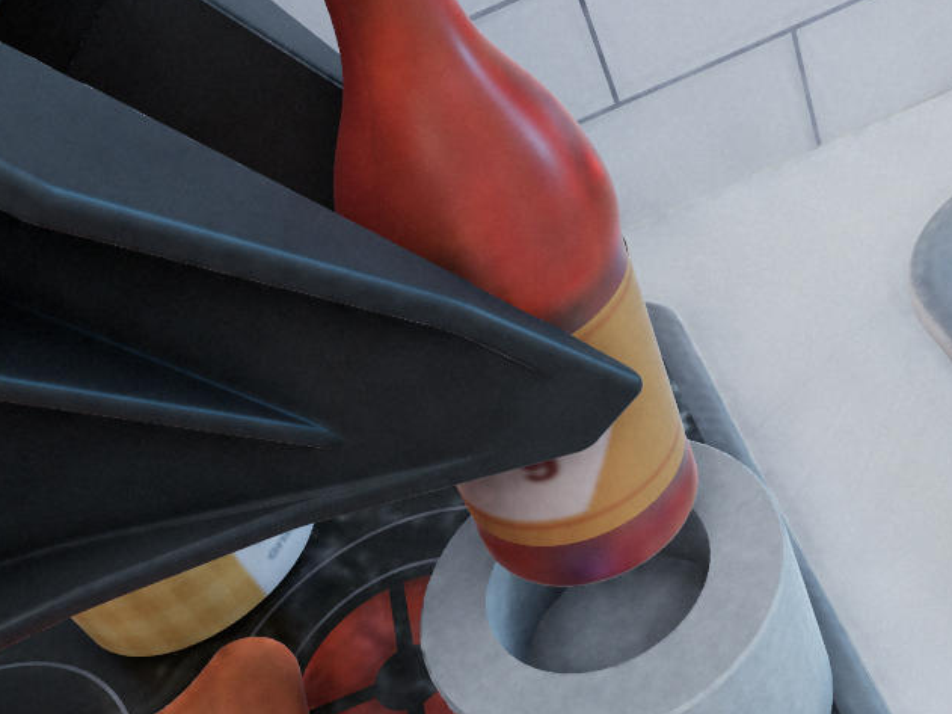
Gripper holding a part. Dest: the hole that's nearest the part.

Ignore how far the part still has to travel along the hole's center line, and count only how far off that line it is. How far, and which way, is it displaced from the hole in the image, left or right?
4.1 mm right

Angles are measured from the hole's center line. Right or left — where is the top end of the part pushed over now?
It is pushed over to the right.

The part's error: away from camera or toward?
Away from the camera.

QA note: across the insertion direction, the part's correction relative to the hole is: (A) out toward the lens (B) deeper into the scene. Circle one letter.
A

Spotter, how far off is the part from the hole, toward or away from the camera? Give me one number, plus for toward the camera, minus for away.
-2.9 mm
